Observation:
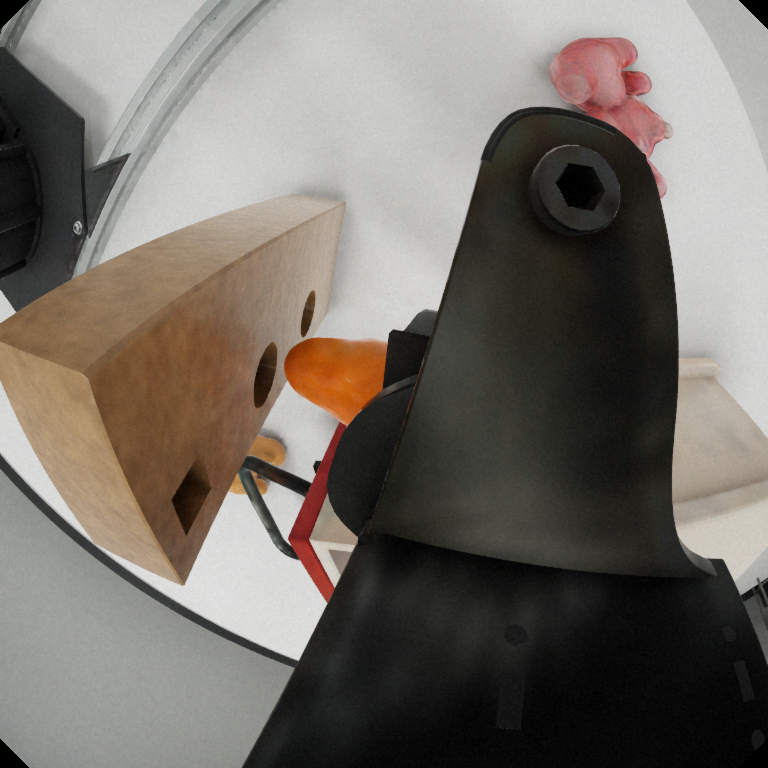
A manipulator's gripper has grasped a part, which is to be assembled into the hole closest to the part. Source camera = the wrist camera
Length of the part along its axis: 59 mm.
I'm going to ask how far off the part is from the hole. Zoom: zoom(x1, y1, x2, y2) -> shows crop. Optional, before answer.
zoom(250, 250, 430, 430)
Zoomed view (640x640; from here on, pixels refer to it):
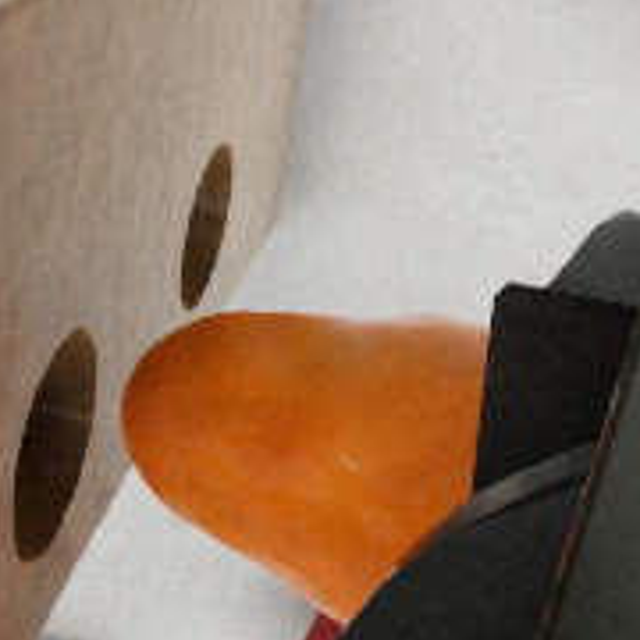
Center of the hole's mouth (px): (56, 445)
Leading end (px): (130, 388)
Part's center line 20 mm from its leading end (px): (378, 470)
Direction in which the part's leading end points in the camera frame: [-0.94, -0.31, 0.12]
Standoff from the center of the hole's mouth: 6.4 mm
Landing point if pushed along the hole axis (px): (52, 370)
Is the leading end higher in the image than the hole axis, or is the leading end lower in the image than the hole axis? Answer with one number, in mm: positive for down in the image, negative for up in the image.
-5.6
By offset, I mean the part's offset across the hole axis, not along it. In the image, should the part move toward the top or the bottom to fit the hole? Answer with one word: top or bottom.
bottom
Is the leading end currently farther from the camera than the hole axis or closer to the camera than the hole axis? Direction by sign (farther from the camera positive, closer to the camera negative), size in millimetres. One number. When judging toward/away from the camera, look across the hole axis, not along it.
-5.5
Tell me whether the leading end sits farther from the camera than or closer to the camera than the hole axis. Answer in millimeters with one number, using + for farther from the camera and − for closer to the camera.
-5.5
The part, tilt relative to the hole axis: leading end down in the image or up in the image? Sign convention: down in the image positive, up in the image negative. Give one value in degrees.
-5
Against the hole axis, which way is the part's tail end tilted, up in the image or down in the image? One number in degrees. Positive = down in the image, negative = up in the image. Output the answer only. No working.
5
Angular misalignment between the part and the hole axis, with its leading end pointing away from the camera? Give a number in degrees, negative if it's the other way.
9
